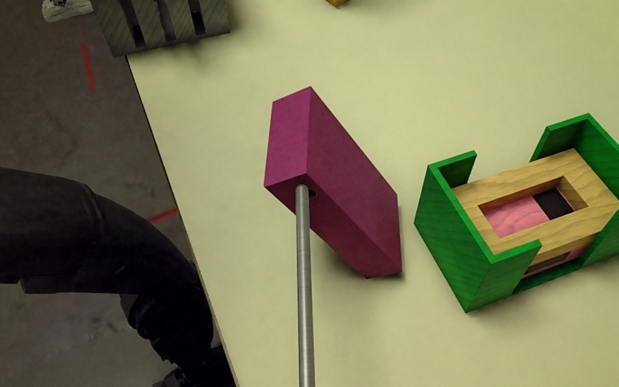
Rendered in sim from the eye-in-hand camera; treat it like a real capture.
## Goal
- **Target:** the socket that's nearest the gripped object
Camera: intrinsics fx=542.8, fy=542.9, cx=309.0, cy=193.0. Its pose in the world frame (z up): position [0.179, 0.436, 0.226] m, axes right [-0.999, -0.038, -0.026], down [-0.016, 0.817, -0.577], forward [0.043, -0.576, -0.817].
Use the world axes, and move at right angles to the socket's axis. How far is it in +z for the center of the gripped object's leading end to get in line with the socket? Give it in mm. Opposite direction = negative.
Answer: -7

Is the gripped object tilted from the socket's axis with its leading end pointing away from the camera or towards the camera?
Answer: away

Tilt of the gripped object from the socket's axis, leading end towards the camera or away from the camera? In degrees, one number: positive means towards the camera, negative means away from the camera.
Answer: -2

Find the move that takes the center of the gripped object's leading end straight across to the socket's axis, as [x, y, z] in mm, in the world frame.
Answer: [-2.3, 0.0, -6.9]

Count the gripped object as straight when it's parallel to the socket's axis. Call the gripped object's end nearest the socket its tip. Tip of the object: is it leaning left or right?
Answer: Left.

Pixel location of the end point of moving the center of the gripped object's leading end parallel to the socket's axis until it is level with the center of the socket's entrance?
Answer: (301, 182)

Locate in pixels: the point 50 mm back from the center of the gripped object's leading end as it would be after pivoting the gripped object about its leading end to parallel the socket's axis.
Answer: (293, 324)

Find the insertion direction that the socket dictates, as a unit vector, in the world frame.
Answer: [0.00, -1.00, 0.00]

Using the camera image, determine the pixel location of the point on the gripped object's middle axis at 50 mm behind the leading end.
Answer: (305, 321)

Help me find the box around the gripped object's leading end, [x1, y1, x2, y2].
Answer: [295, 181, 307, 189]

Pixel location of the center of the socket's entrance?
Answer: (309, 193)

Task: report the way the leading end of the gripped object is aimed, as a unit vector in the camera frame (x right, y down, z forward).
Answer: [-0.03, -0.79, 0.61]

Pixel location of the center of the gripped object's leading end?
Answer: (301, 185)

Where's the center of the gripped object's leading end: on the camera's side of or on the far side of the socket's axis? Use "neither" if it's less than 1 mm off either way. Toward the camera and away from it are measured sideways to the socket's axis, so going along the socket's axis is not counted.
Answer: camera's side

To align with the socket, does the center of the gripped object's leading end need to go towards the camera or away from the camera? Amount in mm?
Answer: away, 7 mm

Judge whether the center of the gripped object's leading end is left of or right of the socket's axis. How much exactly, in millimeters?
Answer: left, 3 mm

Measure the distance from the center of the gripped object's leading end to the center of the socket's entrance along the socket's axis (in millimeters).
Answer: 2 mm

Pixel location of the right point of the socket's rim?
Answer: (316, 194)

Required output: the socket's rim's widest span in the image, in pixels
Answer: 14 px

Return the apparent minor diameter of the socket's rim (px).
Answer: 8 px

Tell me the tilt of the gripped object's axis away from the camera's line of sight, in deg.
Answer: 52°

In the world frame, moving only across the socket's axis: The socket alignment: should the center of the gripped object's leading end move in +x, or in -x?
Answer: -x

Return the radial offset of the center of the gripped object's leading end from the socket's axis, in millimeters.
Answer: 7 mm
